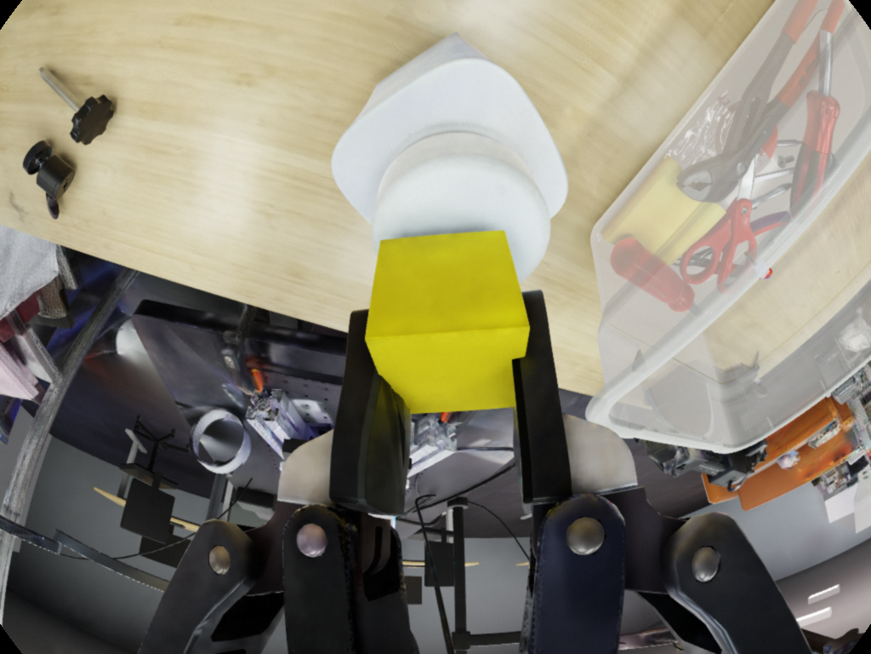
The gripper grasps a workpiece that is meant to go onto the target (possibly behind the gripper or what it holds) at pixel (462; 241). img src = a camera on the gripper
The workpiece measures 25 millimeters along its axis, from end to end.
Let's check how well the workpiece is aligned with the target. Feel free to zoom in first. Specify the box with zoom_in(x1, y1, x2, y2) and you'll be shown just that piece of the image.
zoom_in(260, 110, 610, 460)
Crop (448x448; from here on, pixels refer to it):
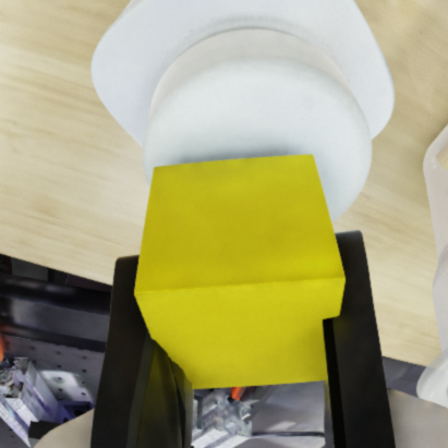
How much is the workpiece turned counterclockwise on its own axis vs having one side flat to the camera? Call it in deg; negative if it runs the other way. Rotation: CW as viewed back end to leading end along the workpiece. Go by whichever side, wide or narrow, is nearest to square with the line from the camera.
2
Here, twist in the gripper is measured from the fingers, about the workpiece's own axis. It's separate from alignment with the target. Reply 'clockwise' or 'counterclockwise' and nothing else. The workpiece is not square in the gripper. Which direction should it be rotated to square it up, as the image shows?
counterclockwise
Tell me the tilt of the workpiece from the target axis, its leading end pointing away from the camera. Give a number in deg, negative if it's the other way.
0
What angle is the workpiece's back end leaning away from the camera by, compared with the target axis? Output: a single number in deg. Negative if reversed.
0
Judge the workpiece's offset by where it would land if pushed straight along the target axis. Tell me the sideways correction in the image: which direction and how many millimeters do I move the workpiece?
Right, 4.1 mm
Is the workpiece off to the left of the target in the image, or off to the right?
It's off to the left.
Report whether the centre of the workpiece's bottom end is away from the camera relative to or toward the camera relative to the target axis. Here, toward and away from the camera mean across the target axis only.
Away
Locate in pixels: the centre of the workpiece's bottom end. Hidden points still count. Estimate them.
(239, 218)
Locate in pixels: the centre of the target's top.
(259, 168)
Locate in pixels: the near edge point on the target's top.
(251, 59)
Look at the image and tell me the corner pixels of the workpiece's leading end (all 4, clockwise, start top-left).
(153, 165), (313, 152), (308, 262), (179, 271)
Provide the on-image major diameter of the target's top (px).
231 px
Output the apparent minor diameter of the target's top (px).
189 px
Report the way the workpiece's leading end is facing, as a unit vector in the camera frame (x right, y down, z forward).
[-0.01, -0.76, 0.65]
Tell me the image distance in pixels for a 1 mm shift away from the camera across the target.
4.8
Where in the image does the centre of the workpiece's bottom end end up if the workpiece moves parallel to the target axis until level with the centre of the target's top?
(238, 202)
